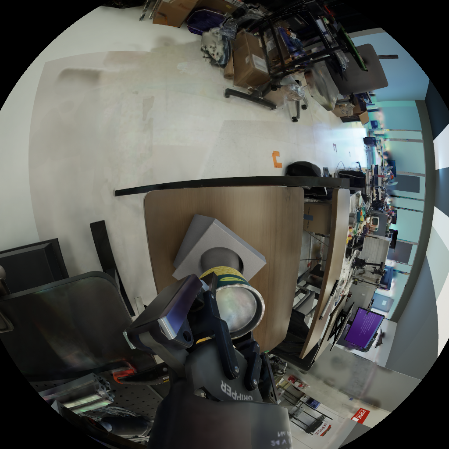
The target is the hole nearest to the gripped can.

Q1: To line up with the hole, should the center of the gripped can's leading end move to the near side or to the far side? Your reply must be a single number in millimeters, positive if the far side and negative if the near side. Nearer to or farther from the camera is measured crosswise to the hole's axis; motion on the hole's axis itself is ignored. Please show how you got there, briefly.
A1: Leading end at (221, 290), hole at (220, 268)
Gap along the axis ≈ 37.2 mm
Pushed straight in, it lands at (223, 274)
Its miss has a component of 5.6 px to the far side
Scale that way ≈ 0.61 px/mm
Offset = 5.6 / 0.61 = 9.2 mm
Answer: -9.2
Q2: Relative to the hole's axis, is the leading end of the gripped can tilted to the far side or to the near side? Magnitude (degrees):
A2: 13° to the far side
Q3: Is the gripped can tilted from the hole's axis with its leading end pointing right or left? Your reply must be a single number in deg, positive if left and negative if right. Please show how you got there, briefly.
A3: Leading end at (221, 290)
50 mm back along its center line: (230, 312)
If it were straight, that would be at (215, 318)
The difference has a component of 13.1 px right
At about 1.03 px/mm, that's 13.1 / 1.03 = 12.7 mm
Its rear end leans asin(12.7 / 50) = 15° that way, so its leading end points left
Answer: 15
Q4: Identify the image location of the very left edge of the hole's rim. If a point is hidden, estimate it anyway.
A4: (198, 263)
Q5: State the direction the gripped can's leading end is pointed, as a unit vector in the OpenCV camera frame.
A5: [-0.20, -0.08, 0.98]
